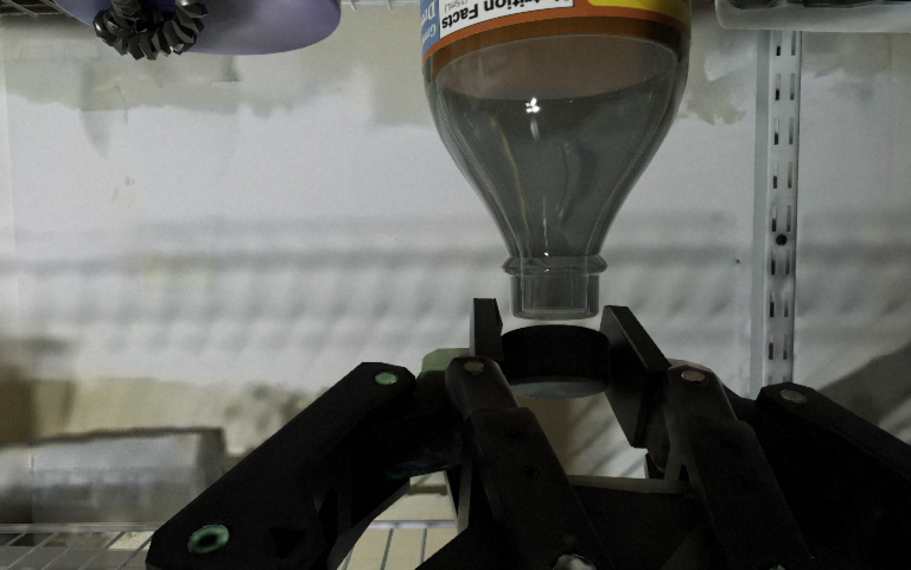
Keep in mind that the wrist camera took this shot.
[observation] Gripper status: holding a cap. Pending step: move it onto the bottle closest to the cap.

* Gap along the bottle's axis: 7.0 mm

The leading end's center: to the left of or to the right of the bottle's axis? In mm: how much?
Left, 0.4 mm
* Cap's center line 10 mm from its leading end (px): [553, 378]
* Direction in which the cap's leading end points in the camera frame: [0.04, -0.92, 0.39]
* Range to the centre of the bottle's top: 16.6 cm
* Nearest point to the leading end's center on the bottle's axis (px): [553, 340]

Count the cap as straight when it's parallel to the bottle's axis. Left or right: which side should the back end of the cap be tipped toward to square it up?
Left

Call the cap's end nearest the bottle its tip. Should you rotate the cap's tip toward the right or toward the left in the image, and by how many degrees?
Toward the right, 2°
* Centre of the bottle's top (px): [553, 315]
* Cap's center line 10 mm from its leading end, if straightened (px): [552, 378]

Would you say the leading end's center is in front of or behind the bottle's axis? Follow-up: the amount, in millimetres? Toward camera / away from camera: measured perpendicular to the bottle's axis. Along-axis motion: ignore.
Can't tell exactly from this view: somewhere between 9.0 mm in front and 3.0 mm behind. I'd look again from closer, or from another side.

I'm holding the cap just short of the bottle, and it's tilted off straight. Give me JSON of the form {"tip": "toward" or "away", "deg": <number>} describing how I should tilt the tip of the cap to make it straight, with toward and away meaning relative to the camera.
{"tip": "toward", "deg": 27}
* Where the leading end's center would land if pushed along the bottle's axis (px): [552, 316]
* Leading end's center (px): [552, 342]
